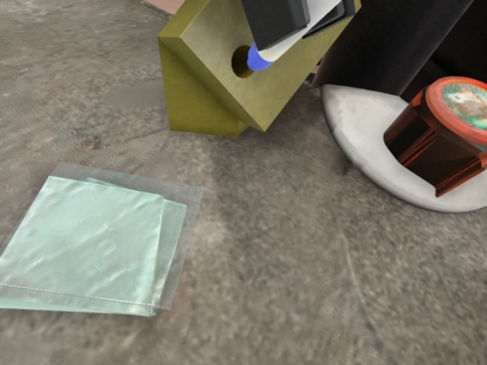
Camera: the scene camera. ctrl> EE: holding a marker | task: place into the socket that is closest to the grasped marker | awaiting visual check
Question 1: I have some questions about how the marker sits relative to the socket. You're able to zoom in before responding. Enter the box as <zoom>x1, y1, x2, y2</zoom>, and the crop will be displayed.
<zoom>190, 20, 290, 120</zoom>
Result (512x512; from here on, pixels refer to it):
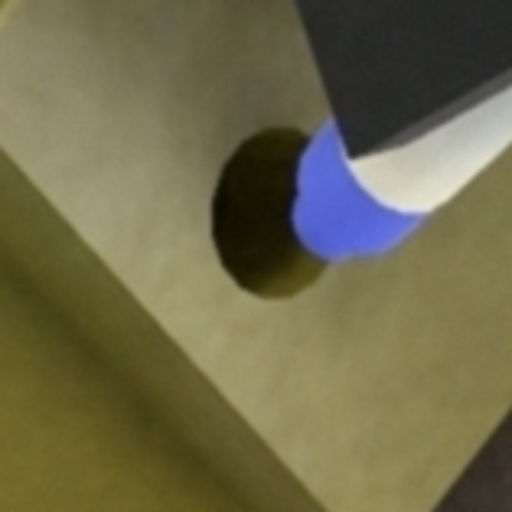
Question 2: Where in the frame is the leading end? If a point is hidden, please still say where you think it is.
(326, 222)
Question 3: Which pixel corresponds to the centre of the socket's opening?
(279, 215)
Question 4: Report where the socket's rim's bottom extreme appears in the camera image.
(267, 300)
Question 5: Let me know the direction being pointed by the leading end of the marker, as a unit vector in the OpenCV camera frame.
[-0.41, 0.06, 0.91]
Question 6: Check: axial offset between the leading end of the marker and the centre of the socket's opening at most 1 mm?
no
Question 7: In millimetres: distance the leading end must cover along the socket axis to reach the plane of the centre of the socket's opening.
7.4 mm
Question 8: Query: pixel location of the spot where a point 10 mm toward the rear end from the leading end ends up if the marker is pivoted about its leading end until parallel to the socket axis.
(396, 233)
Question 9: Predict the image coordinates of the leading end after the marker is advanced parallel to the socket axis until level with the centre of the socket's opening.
(279, 214)
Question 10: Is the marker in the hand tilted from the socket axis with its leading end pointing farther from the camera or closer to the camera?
farther
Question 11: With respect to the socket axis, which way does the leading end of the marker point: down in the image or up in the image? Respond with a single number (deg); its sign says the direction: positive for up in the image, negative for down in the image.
-29
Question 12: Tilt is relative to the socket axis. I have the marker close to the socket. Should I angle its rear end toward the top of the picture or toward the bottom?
Bottom
